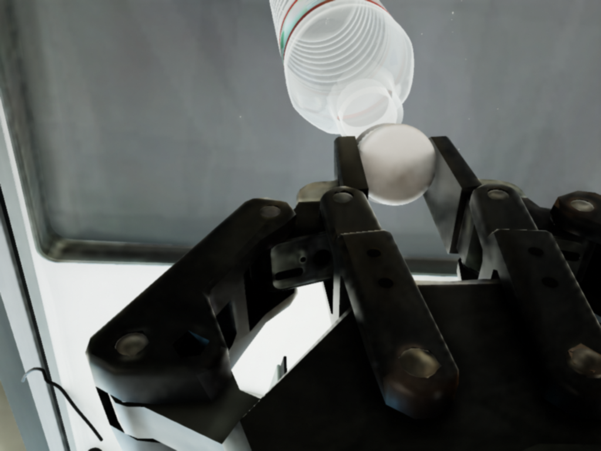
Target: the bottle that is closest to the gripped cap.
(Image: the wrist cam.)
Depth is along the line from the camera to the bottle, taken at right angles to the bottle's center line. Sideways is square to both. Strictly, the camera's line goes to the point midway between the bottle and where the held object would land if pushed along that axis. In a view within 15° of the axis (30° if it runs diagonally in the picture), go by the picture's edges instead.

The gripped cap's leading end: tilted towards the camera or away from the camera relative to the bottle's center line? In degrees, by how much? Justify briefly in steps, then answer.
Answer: Leading end at (387, 163)
10 mm back along its center line: (392, 164)
If it were straight, that would be at (393, 180)
The difference has a component of 12.2 px towards the camera
At about 2.49 px/mm, that's 12.2 / 2.49 = 4.9 mm
Its tail end leans asin(4.9 / 10) = 29° that way, so its leading end points away from the camera
=> away, 29 deg
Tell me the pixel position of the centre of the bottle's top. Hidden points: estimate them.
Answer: (369, 119)
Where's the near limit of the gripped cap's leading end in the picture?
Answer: (367, 128)
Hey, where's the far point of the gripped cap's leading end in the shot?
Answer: (405, 198)
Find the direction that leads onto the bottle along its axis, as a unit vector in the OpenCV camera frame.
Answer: [-0.09, -0.63, 0.77]
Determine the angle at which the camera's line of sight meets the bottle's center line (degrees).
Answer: 30 deg
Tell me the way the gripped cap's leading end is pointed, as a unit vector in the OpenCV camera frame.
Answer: [-0.02, -0.14, 0.99]
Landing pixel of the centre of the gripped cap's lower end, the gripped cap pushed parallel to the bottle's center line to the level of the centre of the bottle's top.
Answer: (367, 118)
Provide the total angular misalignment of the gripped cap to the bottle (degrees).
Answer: 31 deg
